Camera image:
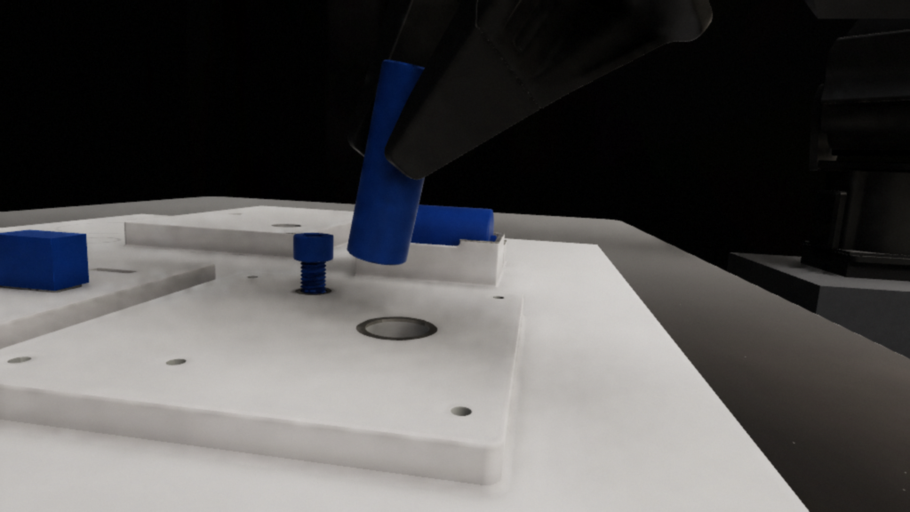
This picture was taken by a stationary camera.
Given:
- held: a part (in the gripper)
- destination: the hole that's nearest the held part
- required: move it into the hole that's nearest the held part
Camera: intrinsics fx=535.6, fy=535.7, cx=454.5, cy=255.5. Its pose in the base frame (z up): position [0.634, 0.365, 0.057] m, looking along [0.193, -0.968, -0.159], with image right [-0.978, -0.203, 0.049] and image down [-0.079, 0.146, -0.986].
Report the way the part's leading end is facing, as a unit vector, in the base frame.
[0.19, -0.04, -0.98]
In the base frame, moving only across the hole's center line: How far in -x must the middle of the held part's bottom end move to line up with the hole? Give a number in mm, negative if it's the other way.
7.1
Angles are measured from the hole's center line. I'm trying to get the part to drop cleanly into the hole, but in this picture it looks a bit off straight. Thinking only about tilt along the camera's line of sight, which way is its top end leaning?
Toward the camera
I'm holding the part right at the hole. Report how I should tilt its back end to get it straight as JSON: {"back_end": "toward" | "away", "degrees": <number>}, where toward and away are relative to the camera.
{"back_end": "away", "degrees": 5.8}
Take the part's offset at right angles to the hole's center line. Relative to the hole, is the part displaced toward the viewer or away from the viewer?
Away from the viewer
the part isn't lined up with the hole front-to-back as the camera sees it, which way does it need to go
forward, toward the camera
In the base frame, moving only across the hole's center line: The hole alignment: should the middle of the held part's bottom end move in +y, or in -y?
+y
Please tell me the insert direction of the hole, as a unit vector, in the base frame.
[0.00, 0.00, -1.00]
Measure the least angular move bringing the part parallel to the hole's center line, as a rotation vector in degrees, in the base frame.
[2, 11, 0]
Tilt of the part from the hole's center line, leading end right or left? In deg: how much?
left, 9.7°
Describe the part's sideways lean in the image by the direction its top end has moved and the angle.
Right, 9.7°
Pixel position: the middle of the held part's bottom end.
(376, 255)
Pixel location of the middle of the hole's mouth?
(397, 327)
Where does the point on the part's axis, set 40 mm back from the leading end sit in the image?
(407, 104)
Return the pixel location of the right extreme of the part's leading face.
(406, 261)
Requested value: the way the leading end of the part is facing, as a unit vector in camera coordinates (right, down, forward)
[-0.23, 0.95, 0.23]
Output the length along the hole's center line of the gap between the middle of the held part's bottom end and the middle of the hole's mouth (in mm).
18.6 mm
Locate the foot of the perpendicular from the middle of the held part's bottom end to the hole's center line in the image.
(399, 259)
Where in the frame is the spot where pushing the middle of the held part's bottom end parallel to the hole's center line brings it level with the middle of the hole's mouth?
(375, 322)
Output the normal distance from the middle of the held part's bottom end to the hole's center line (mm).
7.4 mm
